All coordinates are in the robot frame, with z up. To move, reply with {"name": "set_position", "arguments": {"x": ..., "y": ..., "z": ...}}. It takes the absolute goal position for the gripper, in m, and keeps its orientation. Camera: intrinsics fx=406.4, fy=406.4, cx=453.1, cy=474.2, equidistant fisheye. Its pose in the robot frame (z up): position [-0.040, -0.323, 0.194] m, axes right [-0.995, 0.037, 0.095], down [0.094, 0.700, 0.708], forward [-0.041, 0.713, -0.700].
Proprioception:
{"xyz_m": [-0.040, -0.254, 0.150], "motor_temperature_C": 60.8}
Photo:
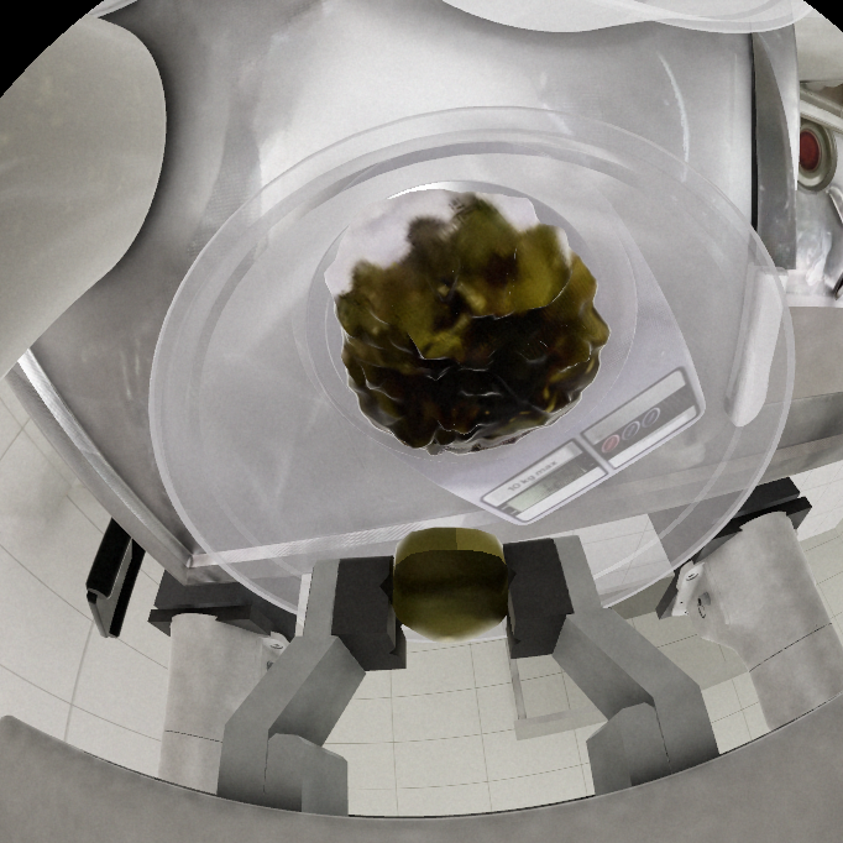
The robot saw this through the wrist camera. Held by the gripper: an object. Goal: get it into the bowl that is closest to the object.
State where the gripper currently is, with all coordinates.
[-0.040, -0.254, 0.150]
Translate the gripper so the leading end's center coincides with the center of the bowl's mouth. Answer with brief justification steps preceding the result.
Now at [-0.040, -0.254, 0.150]
Move by [-0.014, 0.002, -0.014]
x: -0.040 - 0.014 = -0.054
y: -0.254 + 0.002 = -0.252
z: 0.150 - 0.014 = 0.136
So: {"name": "set_position", "arguments": {"x": -0.054, "y": -0.252, "z": 0.136}}
